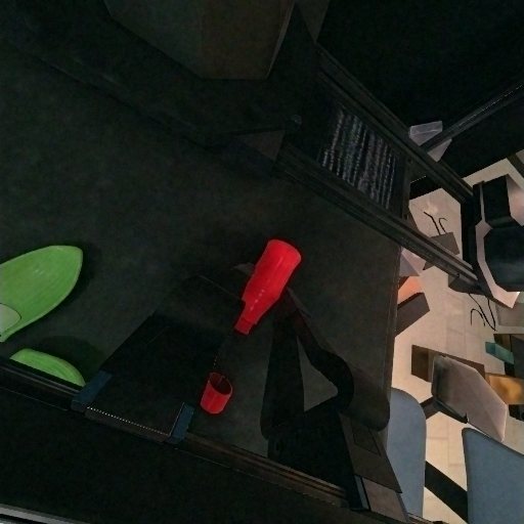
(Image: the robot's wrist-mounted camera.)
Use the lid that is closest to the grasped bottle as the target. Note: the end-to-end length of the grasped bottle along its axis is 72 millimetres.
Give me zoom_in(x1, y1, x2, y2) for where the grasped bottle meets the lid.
zoom_in(110, 210, 310, 410)
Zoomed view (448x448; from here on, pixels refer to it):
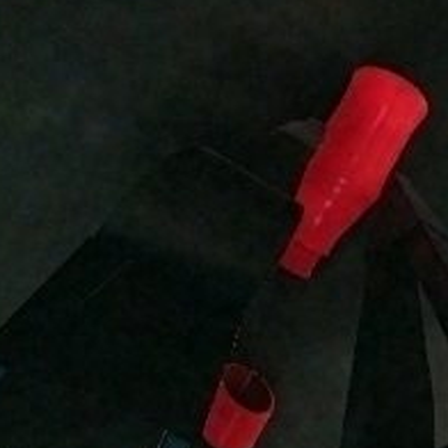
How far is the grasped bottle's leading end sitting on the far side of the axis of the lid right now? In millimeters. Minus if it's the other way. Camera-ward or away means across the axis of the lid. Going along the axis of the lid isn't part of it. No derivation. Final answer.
-3.7
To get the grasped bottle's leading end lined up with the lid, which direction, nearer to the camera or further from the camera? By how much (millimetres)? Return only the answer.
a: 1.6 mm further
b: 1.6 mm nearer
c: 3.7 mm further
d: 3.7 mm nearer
c
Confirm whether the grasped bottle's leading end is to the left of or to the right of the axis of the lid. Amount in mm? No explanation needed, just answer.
9.0 mm left
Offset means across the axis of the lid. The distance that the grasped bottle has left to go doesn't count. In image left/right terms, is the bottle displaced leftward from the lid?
Yes
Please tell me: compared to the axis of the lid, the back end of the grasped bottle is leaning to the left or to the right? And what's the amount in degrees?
1 degree left
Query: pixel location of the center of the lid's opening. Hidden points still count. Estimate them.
[247, 387]
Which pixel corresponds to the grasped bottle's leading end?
[288, 264]
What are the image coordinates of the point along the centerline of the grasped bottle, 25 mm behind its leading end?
[328, 197]
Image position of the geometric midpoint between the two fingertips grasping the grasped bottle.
[348, 159]
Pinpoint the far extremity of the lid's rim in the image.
[254, 373]
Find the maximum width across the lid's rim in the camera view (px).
57
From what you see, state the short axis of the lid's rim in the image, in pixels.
33
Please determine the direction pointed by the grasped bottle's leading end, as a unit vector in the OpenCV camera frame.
[-0.52, 0.83, -0.20]
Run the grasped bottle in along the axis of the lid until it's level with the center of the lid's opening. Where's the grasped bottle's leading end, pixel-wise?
[220, 376]
